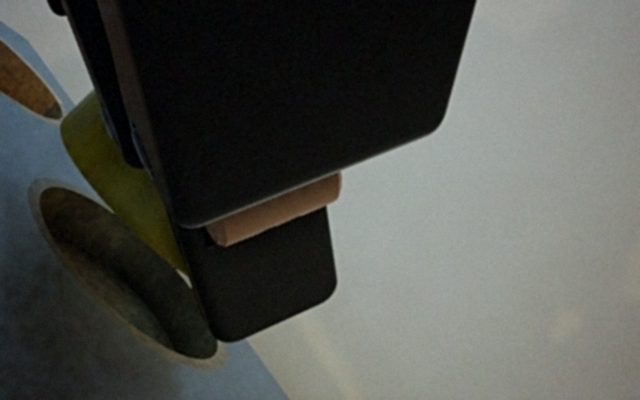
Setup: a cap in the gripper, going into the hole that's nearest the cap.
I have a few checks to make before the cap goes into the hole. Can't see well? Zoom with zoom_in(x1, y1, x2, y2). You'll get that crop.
zoom_in(0, 50, 350, 400)
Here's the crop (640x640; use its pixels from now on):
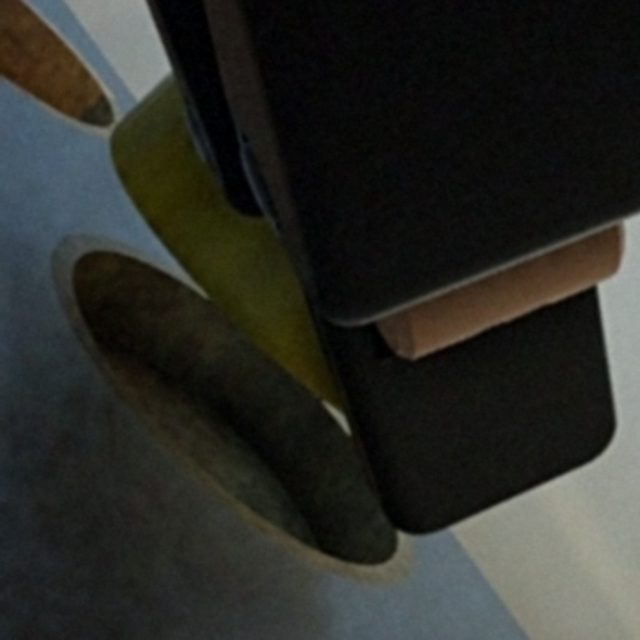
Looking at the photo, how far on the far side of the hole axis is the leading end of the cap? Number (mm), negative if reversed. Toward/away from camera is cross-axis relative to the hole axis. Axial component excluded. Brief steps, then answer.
Leading end at (278, 295), hole at (246, 403)
Gap along the axis ≈ 11.9 mm
Pushed straight in, it lands at (189, 383)
Its miss has a component of 24.5 px closer to the camera
Scale that way ≈ 3.25 px/mm
Offset = 24.5 / 3.25 = 7.5 mm
Final answer: -7.5
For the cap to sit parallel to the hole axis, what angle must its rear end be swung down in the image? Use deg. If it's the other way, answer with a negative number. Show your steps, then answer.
Leading end at (278, 295)
10 mm back along its center line: (355, 222)
If it were straight, that would be at (354, 221)
The difference has a component of 0.9 px down in the image
At about 10.83 px/mm, that's 0.9 / 10.83 = 0.1 mm
Its rear end leans asin(0.1 / 10) = 1° that way, so its leading end points up in the image
Final answer: -1
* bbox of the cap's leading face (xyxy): [100, 134, 435, 462]
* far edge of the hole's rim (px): (283, 361)
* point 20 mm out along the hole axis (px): (387, 265)
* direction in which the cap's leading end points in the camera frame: [-0.73, 0.69, 0.04]
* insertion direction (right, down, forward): [-0.72, 0.69, 0.04]
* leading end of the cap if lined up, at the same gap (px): (329, 321)
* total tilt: 0 degrees
